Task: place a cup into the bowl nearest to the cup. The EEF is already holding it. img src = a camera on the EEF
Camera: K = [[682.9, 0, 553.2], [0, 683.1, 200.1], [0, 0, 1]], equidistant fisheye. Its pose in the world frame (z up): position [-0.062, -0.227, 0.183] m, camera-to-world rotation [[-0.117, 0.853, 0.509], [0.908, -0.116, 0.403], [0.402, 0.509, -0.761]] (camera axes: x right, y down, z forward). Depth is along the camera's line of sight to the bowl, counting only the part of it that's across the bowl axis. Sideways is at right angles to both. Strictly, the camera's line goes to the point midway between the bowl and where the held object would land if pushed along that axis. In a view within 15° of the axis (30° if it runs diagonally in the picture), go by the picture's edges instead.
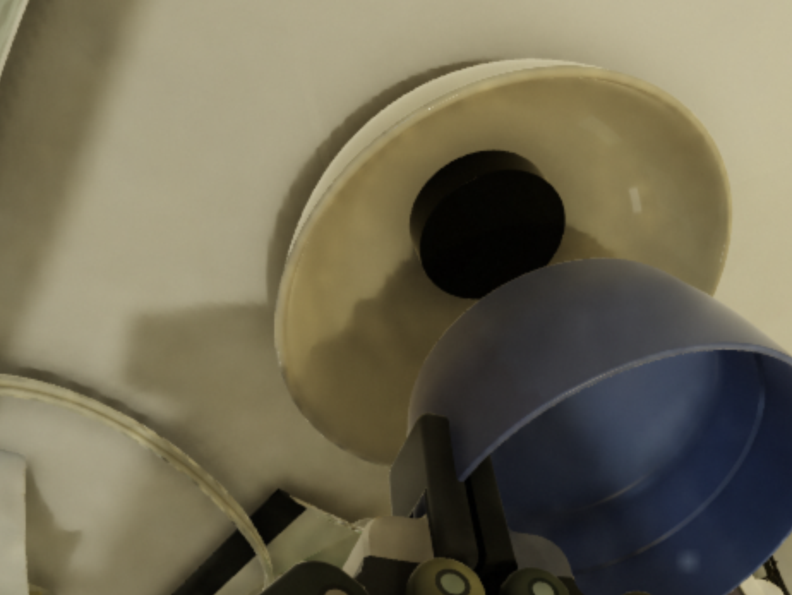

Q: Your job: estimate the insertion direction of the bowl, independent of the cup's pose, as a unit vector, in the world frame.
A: [0.00, 0.00, -1.00]

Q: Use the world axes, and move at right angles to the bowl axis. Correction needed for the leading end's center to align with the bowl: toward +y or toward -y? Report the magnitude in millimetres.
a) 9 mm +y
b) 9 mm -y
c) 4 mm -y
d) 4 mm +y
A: b

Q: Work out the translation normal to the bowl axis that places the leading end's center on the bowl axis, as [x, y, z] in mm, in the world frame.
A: [-22.4, -8.5, 0.0]

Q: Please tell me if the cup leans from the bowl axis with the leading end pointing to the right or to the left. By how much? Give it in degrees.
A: 0°

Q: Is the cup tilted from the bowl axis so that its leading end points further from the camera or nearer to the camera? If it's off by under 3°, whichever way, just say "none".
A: further

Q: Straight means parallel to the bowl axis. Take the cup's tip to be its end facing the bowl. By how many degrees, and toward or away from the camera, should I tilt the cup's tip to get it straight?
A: 12 degrees, toward the camera.

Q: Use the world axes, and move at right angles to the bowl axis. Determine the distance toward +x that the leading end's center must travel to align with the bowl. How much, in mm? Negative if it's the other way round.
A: -22

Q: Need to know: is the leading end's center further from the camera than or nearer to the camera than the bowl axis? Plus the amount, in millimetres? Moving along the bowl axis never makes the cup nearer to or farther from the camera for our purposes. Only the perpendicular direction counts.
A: further, 24 mm

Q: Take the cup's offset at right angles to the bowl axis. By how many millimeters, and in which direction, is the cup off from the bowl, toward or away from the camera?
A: 24 mm away from the camera

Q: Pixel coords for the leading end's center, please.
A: [571, 402]

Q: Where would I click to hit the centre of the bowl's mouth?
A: [527, 310]

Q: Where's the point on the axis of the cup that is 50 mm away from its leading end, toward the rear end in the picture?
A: [645, 524]

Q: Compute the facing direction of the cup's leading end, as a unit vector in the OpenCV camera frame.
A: [-0.33, -0.35, 0.88]

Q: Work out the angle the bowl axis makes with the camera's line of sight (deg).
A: 47°

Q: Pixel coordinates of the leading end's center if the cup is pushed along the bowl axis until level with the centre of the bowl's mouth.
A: [547, 361]
